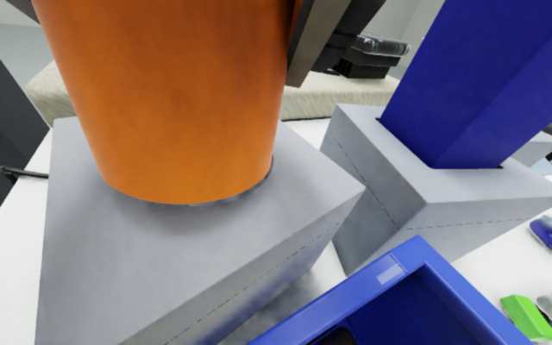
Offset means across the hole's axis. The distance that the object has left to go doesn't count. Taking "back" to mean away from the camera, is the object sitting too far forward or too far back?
too far forward

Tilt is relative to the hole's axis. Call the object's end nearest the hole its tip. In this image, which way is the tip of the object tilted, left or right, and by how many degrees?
Left, 4 degrees

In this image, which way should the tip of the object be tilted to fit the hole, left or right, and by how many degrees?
Right, 4 degrees

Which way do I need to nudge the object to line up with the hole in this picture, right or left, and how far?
Right, 3.8 mm

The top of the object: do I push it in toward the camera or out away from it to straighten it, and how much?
In toward the camera, 8 degrees

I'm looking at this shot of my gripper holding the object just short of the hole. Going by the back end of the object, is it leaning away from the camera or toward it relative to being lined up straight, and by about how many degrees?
Away from the camera, 8°

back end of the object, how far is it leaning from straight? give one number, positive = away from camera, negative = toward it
+8°
